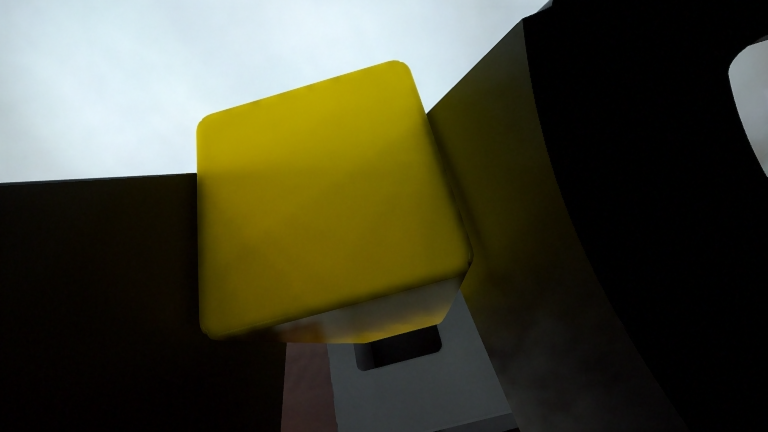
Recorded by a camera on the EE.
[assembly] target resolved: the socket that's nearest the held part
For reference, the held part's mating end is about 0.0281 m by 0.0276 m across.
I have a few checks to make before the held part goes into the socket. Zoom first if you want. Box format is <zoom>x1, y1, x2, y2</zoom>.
<zoom>160, 0, 590, 430</zoom>
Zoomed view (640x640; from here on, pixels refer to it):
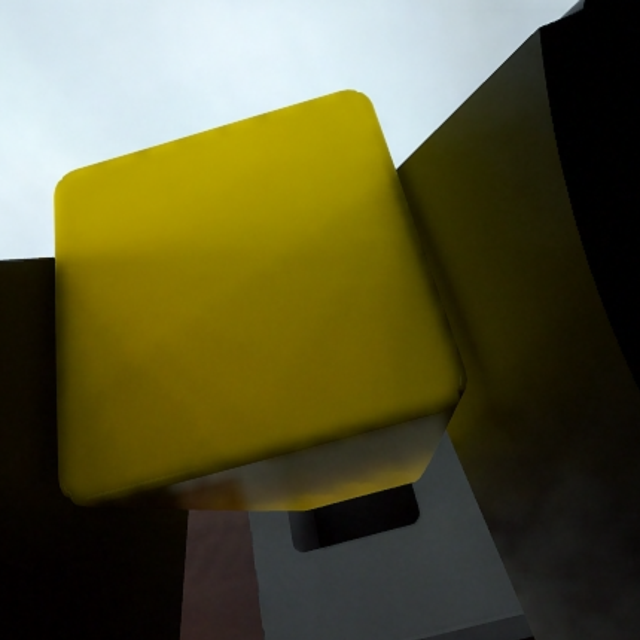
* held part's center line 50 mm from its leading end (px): (305, 369)
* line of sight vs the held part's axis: 11°
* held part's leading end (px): (344, 431)
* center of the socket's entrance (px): (343, 471)
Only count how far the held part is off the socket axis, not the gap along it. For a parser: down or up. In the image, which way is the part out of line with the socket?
up
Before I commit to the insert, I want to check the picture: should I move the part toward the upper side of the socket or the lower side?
Move it toward the lower side in the picture.
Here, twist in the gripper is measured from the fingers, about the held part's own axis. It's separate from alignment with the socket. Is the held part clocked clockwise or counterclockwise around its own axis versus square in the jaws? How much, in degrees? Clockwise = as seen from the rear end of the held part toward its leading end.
counterclockwise, 1°
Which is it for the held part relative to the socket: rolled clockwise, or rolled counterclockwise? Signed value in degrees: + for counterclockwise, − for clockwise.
0
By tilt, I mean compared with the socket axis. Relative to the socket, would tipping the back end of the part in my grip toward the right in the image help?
No
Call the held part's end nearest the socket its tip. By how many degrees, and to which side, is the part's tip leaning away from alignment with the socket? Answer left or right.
4 degrees, left
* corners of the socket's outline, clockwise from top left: (274, 428), (387, 397), (422, 521), (294, 555)
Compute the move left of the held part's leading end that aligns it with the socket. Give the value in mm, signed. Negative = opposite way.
+5.1
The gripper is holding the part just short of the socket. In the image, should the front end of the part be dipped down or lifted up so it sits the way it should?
down
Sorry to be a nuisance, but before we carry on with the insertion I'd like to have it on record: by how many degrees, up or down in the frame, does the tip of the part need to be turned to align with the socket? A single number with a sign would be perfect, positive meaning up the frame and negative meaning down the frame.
-8°
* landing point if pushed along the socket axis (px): (362, 460)
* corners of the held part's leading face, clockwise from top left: (271, 388), (388, 356), (424, 479), (297, 513)
